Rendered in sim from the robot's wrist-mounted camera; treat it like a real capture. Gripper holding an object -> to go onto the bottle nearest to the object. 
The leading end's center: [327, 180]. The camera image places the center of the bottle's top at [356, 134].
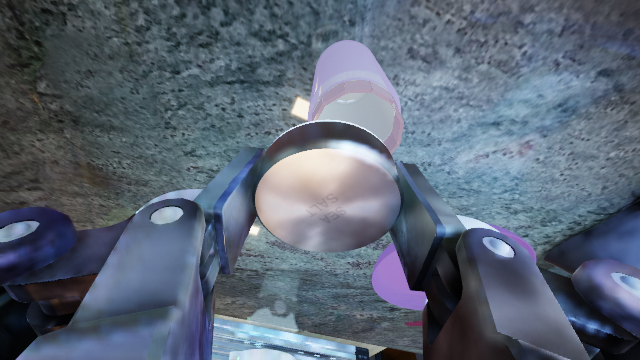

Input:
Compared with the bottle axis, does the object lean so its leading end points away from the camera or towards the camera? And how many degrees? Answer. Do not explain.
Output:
0 degrees
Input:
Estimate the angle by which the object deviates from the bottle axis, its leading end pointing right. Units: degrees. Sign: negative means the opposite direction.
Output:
0
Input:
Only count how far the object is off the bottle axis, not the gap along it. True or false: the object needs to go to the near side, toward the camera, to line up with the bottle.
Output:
True
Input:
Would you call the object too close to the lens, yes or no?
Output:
No
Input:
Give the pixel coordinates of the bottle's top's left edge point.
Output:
[310, 139]
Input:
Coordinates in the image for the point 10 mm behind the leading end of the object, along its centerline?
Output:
[327, 201]
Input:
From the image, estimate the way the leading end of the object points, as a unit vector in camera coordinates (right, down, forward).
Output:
[0.03, -0.63, 0.78]
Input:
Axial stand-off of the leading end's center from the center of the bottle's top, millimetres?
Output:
27 mm
